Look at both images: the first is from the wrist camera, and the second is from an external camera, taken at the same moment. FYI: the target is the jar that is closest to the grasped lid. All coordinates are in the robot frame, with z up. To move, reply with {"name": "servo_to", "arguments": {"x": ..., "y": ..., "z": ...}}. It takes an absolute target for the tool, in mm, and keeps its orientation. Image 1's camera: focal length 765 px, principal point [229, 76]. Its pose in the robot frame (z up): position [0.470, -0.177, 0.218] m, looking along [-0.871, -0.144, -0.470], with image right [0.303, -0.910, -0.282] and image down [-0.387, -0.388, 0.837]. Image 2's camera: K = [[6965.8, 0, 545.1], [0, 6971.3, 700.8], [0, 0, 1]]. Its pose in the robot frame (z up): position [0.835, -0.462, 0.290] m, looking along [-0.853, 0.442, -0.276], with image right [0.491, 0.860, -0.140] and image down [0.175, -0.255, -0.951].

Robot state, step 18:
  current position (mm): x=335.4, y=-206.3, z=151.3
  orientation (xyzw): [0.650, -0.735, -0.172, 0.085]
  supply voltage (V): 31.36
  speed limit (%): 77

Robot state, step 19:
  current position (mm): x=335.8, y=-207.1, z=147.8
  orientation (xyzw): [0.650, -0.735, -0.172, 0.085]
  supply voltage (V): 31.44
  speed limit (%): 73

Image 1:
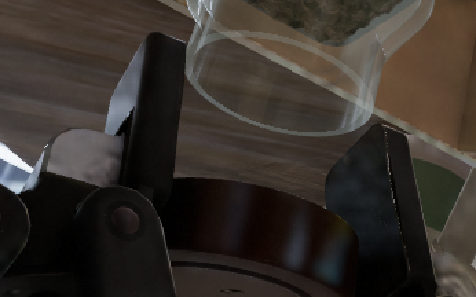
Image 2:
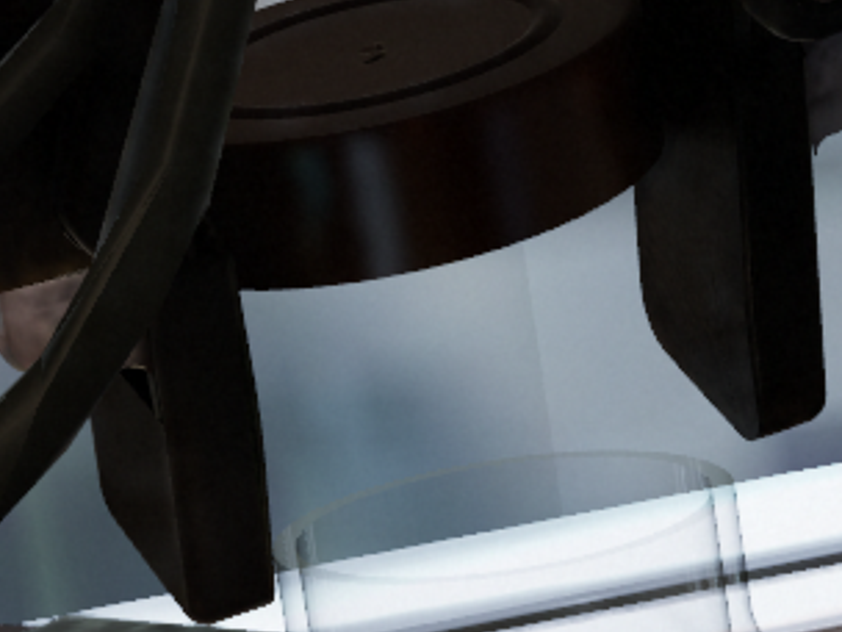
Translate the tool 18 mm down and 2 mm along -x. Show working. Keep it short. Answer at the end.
Now at x=335.8, y=-207.1, z=147.8
Move by x=-2.0, y=0.0, z=-18.0
x: 335.8 - 2.0 = 333.8
y: -207.1 + 0.0 = -207.1
z: 147.8 - 18.0 = 129.8
So: {"name": "servo_to", "arguments": {"x": 333.8, "y": -207.1, "z": 129.8}}
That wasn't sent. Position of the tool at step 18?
x=335.4, y=-206.3, z=151.3
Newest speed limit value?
73%
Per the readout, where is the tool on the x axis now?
335.8
